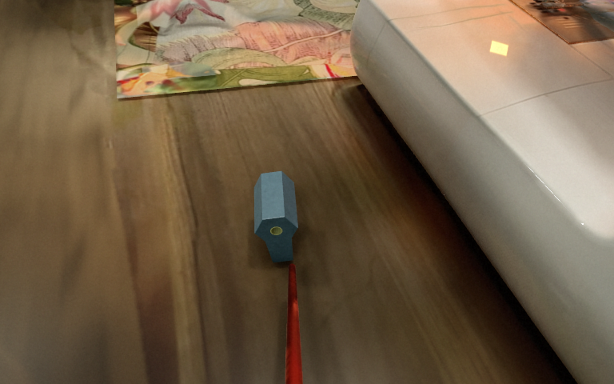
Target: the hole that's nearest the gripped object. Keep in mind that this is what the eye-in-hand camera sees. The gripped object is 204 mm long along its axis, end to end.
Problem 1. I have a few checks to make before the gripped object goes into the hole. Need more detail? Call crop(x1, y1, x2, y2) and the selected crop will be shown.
crop(230, 210, 350, 330)
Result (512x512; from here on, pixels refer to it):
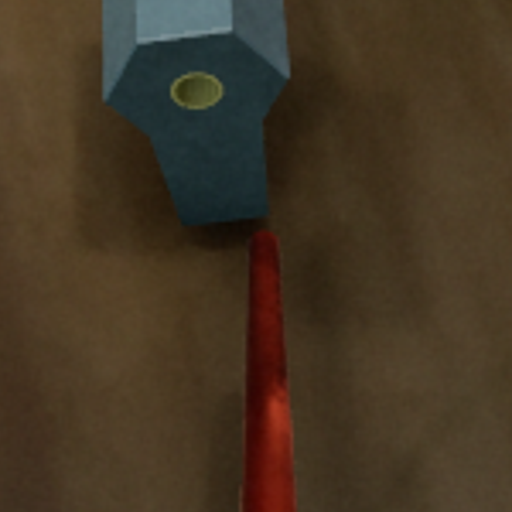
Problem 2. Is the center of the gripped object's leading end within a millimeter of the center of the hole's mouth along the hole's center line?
no
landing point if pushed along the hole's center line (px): (253, 100)
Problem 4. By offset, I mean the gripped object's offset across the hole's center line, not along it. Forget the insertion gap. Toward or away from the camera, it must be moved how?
Toward the camera
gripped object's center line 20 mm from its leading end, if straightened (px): (275, 393)
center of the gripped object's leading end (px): (264, 239)
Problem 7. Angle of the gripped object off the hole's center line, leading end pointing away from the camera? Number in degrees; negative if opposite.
17
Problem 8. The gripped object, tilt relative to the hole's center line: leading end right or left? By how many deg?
3° right
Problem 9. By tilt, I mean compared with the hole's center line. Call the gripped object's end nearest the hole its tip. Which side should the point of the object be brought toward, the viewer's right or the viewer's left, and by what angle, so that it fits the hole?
The viewer's left, 3°
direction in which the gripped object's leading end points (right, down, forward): [-0.03, -0.46, 0.89]
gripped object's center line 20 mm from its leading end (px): (264, 353)
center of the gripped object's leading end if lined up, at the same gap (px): (203, 230)
